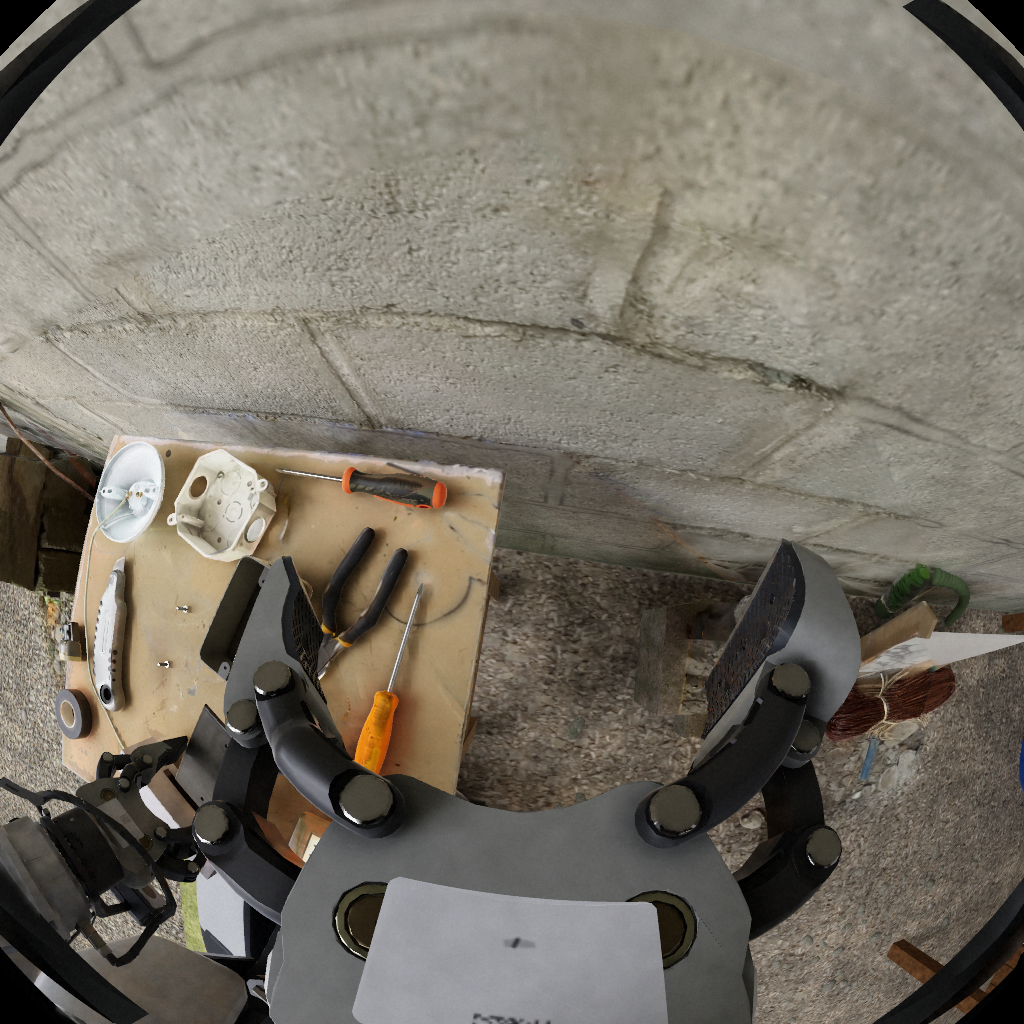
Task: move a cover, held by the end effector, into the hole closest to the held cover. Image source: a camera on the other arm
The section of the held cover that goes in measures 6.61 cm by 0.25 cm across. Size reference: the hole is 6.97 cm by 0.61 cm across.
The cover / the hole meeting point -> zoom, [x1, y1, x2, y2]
[100, 750, 250, 900]
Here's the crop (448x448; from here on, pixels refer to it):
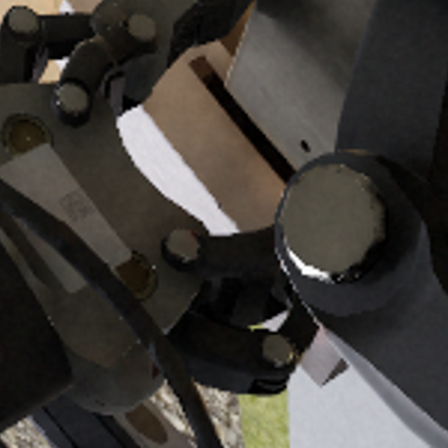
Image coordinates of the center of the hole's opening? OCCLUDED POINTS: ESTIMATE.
[279, 163]
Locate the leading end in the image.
[296, 167]
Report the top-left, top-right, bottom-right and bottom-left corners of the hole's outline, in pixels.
[200, 78], [214, 71], [363, 246], [350, 256]
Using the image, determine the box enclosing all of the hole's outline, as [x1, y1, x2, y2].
[200, 71, 363, 256]
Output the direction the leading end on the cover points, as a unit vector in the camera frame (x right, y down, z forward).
[-0.59, 0.80, 0.09]
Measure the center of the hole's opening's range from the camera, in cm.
47.7 cm
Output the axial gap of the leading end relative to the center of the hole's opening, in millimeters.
8.6 mm
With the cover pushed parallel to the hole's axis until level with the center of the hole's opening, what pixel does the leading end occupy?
[289, 179]
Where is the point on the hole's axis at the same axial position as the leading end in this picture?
[285, 150]
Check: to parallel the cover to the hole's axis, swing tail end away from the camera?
No
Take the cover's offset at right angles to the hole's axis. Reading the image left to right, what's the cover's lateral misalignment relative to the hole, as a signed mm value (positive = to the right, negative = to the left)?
+5.0 mm
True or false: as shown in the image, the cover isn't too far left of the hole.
True
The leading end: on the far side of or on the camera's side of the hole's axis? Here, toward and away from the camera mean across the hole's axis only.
Camera's side
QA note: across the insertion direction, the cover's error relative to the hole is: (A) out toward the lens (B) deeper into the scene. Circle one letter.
A
